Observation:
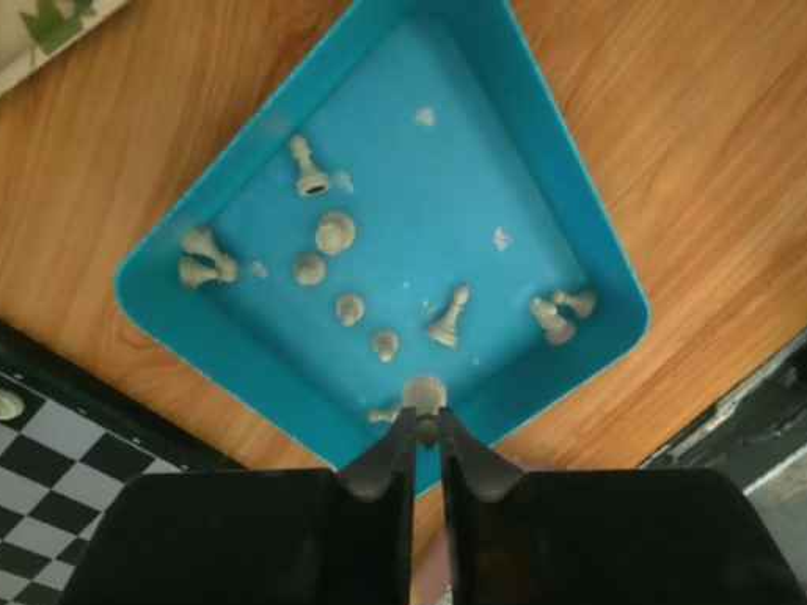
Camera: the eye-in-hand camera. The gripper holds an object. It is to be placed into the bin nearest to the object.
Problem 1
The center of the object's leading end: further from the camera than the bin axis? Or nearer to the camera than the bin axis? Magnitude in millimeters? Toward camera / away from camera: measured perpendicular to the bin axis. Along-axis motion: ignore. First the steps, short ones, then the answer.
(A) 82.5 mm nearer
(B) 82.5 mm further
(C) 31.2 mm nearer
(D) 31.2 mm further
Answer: Leading end at (423, 393), bin at (414, 314)
Gap along the axis ≈ 17.0 mm
Pushed straight in, it lands at (419, 375)
Its miss has a component of 60.2 px further from the camera
Scale that way ≈ 1.93 px/mm
Offset = 60.2 / 1.93 = 31.2 mm
So: D
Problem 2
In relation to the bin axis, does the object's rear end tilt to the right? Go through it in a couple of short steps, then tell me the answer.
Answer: Leading end at (423, 393)
30 mm back along its center line: (427, 435)
If it were straight, that would be at (433, 433)
The difference has a component of 5.6 px to the left
At about 2.62 px/mm, that's 5.6 / 2.62 = 2.1 mm
Its rear end leans asin(2.1 / 30) = 4° that way, so its leading end points to the right
So: no
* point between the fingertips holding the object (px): (426, 403)
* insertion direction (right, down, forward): [-0.13, -0.47, 0.87]
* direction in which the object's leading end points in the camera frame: [-0.06, -0.50, 0.86]
